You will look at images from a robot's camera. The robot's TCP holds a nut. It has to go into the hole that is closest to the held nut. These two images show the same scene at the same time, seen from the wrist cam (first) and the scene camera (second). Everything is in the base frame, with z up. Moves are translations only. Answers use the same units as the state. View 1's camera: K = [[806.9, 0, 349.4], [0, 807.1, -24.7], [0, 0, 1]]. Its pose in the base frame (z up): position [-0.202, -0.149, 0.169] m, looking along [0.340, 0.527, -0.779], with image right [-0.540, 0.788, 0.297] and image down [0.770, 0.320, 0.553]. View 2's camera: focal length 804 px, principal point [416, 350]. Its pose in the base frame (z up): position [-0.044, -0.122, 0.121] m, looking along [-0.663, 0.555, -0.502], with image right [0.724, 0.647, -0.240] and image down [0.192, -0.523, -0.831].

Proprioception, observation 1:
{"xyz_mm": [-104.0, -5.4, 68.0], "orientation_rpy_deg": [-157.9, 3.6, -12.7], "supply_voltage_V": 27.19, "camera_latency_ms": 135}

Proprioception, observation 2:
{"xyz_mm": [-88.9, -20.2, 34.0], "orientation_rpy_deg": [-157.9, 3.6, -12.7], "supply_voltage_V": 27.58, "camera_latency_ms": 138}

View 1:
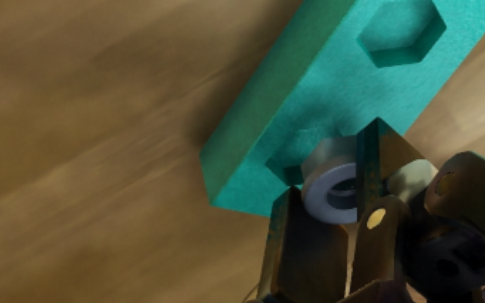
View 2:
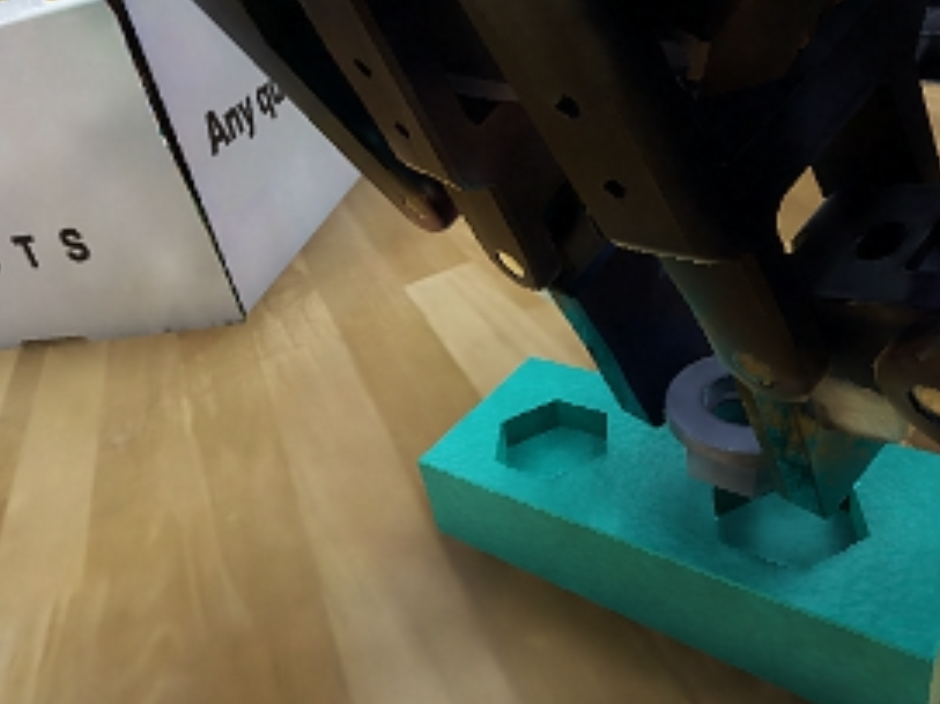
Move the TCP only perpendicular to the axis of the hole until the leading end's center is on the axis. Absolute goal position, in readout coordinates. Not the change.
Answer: [-81.2, -22.6, 34.0]
